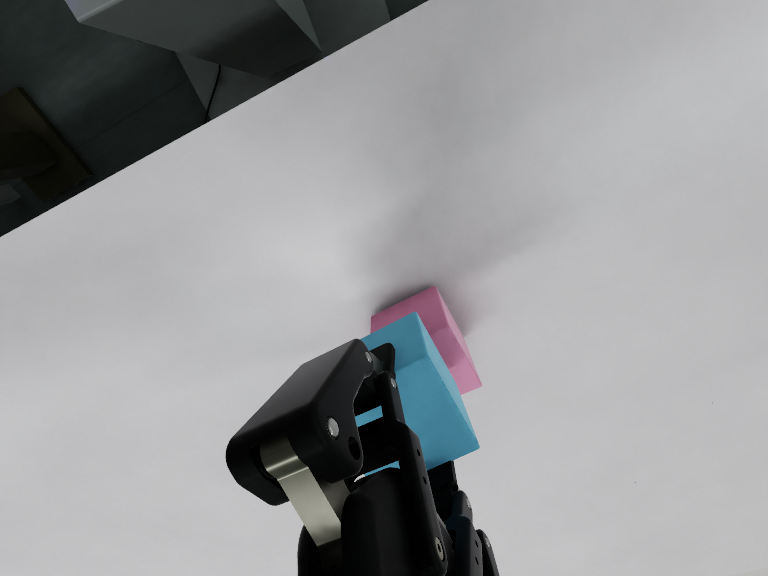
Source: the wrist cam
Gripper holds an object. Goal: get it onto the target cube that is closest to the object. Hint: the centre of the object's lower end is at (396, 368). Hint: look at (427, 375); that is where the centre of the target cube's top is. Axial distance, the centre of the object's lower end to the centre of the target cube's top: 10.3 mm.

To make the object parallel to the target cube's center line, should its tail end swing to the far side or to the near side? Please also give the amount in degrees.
Far side, 11°
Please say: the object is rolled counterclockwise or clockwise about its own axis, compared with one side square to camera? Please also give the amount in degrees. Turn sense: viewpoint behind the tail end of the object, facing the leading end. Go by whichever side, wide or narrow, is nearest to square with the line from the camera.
Counterclockwise, 24°
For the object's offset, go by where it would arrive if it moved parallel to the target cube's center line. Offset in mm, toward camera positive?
18 mm
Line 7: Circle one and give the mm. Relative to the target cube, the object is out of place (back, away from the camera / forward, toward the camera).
Forward, toward the camera, 18 mm
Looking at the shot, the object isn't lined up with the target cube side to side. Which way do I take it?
Right
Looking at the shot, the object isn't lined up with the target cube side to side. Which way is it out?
Left
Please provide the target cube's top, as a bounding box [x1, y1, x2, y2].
[368, 325, 483, 417]
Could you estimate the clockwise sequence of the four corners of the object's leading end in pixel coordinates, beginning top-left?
(333, 351), (415, 309), (456, 383), (378, 420)
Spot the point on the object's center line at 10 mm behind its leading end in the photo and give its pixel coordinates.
(396, 376)
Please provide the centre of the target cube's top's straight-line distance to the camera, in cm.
25.6 cm
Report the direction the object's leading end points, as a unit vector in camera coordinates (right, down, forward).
[-0.01, -0.28, 0.96]
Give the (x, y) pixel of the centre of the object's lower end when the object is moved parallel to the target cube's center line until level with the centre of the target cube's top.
(395, 358)
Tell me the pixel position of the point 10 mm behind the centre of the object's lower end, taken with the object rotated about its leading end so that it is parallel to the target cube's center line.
(396, 378)
